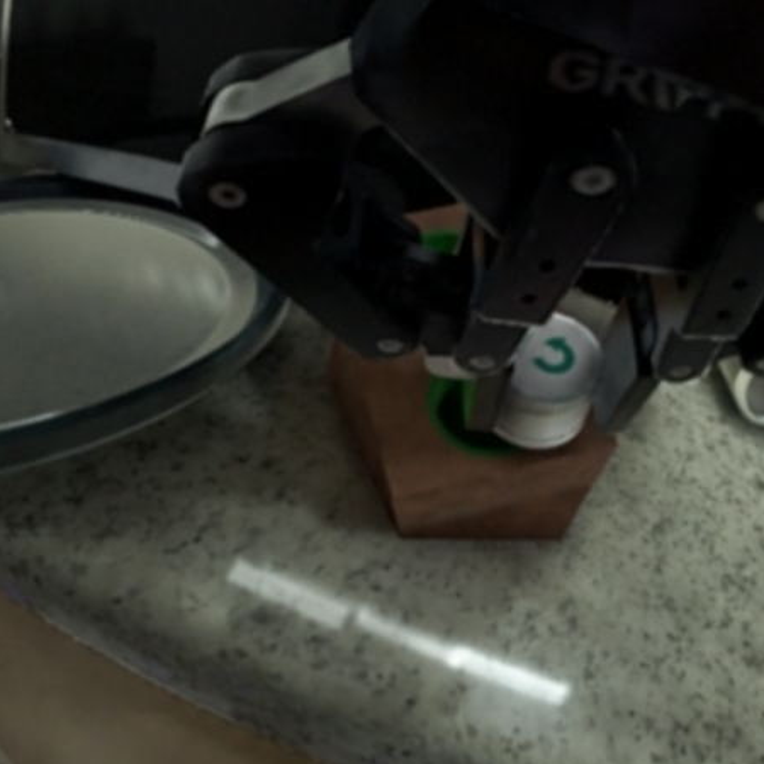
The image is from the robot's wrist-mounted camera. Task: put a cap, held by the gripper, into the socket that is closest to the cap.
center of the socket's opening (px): x=490, y=399
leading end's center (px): x=533, y=401
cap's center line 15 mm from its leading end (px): x=542, y=371
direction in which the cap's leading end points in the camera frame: [-0.02, 0.41, 0.91]
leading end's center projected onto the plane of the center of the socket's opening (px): x=530, y=412
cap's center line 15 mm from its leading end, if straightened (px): x=539, y=375

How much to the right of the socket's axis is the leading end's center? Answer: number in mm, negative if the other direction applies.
12.2

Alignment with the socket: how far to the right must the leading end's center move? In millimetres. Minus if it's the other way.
-12.2

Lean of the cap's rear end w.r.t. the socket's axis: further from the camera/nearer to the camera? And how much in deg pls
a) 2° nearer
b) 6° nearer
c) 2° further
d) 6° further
d

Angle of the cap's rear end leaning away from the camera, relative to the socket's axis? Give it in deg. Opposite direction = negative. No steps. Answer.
6

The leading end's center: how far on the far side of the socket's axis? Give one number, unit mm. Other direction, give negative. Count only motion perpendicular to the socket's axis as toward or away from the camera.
-1.5

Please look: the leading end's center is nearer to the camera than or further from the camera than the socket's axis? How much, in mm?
nearer, 1.5 mm
